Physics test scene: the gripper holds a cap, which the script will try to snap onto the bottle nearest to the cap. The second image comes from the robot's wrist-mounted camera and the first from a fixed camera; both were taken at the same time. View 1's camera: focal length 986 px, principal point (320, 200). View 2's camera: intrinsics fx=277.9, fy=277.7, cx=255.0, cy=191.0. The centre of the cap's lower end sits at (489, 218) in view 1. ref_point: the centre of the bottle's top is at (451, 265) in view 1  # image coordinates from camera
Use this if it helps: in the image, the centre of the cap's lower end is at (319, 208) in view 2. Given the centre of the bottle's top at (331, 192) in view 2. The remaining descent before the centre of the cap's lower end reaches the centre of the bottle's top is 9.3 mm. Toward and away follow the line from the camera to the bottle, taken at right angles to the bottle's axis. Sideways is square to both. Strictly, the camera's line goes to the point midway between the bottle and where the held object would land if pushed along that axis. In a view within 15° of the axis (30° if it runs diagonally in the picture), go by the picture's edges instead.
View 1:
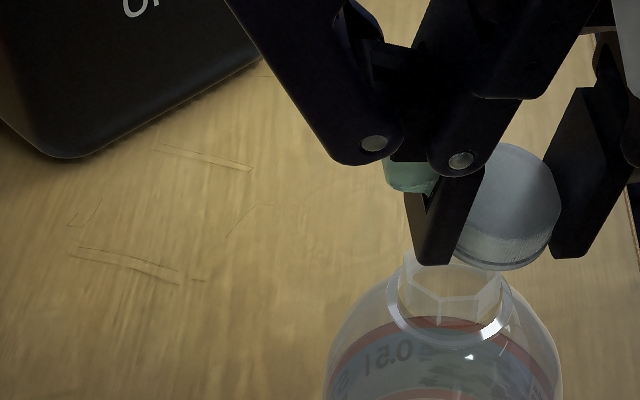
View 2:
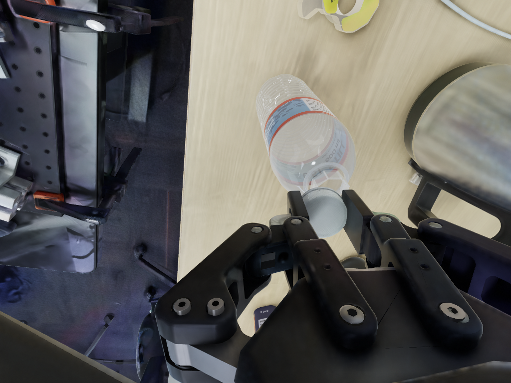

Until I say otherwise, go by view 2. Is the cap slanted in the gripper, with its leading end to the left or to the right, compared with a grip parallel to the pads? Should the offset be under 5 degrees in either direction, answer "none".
none

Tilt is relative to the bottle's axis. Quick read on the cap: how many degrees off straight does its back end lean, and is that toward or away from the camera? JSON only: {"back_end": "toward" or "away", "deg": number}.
{"back_end": "toward", "deg": 15}

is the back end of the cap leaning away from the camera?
no

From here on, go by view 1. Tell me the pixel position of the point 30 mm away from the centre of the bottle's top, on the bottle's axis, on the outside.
(460, 169)

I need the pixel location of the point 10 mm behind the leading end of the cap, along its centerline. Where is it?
(500, 193)

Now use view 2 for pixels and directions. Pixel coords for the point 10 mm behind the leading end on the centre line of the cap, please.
(323, 216)

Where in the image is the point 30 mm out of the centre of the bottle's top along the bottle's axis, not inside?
(348, 223)

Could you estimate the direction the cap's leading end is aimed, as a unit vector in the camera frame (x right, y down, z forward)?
[0.02, -0.37, 0.93]

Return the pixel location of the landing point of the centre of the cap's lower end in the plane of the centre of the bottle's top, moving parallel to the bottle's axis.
(315, 199)

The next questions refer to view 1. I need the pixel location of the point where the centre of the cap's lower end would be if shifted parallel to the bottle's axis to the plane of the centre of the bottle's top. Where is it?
(485, 246)
